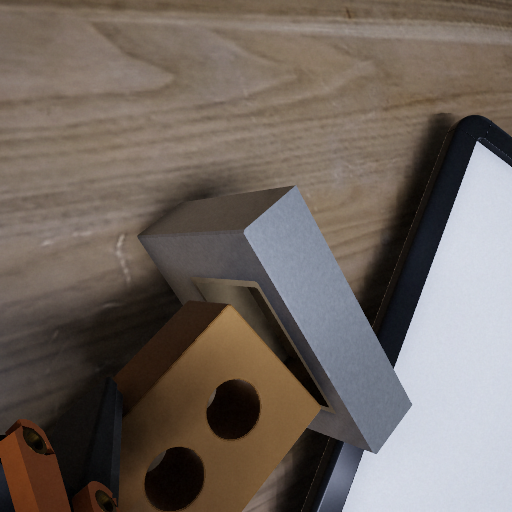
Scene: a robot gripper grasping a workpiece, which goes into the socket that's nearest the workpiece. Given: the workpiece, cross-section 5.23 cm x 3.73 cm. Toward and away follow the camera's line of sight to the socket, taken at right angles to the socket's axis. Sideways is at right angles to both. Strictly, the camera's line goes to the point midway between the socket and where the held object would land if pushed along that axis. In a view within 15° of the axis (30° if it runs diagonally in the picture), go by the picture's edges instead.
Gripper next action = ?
Tilt the workpiece's tail end 3° to the left and 7° nearer to the camera, pivoting on its leading end. Twist it 7° clockwise, as seen from its tail end. Shift the workpiece 5 mm further from the camera. Then slide it straight in.
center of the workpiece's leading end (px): [253, 350]
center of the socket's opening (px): [260, 343]
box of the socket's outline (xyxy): [194, 282, 329, 408]
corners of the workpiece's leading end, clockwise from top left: [189, 298], [230, 302], [323, 407], [271, 389]
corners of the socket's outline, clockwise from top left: [194, 282], [257, 287], [329, 408], [262, 386]
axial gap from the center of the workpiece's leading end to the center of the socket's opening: 6 mm
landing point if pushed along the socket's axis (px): [264, 339]
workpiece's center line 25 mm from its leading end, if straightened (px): [206, 399]
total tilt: 8°
